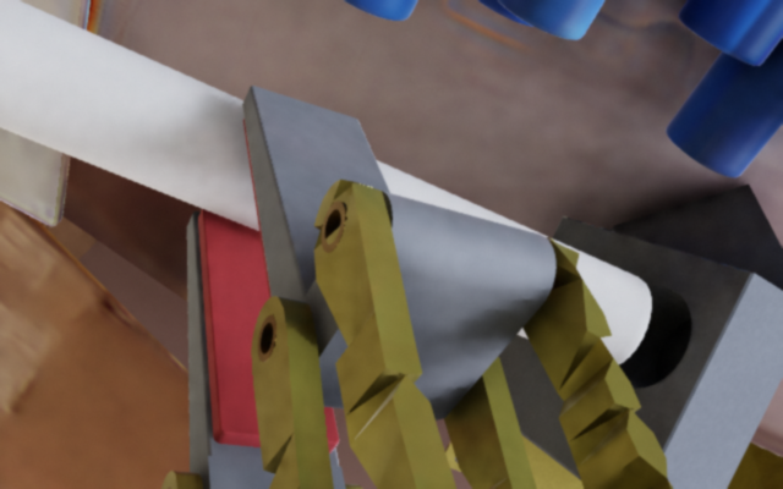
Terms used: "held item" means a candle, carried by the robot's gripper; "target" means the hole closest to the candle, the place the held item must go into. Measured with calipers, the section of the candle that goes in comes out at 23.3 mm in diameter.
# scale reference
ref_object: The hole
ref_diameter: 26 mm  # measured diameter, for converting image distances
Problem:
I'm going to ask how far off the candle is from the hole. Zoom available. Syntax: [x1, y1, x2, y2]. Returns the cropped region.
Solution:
[540, 260, 740, 460]
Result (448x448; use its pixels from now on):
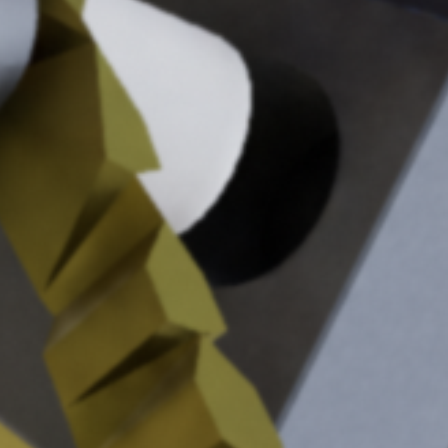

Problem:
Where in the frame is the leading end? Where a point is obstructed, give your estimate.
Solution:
[180, 140]

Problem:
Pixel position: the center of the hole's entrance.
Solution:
[235, 170]

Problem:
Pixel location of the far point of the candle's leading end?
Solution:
[128, 112]

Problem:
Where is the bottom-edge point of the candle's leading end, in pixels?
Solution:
[134, 240]

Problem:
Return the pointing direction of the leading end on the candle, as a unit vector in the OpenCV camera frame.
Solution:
[0.89, 0.37, 0.28]

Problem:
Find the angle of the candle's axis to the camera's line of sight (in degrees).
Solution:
57.0°

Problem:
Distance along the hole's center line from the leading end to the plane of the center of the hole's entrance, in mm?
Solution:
8.5 mm

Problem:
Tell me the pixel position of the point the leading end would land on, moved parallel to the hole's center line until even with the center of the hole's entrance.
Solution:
[232, 167]

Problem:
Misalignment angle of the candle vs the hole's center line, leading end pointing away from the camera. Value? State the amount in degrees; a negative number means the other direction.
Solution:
-10.7

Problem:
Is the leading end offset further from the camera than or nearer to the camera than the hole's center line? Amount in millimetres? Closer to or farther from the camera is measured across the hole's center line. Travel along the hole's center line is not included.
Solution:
further, 0.6 mm
